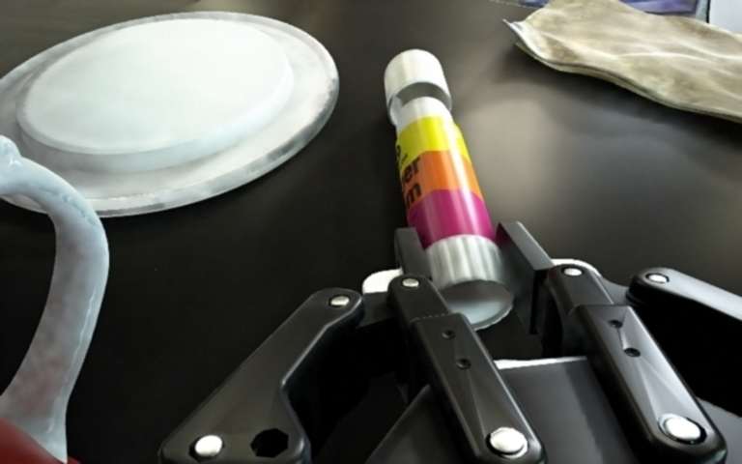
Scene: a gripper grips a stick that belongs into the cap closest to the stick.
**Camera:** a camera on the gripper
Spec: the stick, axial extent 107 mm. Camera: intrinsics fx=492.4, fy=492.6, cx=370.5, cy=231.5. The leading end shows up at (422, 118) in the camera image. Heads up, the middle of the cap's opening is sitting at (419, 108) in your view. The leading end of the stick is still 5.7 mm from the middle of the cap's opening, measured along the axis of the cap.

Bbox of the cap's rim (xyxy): [390, 81, 449, 133]
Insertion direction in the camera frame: [-0.05, -0.73, 0.68]
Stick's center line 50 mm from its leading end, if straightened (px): (437, 190)
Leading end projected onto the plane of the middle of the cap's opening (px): (421, 112)
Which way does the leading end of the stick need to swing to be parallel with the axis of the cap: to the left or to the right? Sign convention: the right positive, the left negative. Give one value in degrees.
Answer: 1
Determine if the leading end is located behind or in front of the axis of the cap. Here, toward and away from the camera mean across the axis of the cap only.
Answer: Behind
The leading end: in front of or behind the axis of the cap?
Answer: Behind
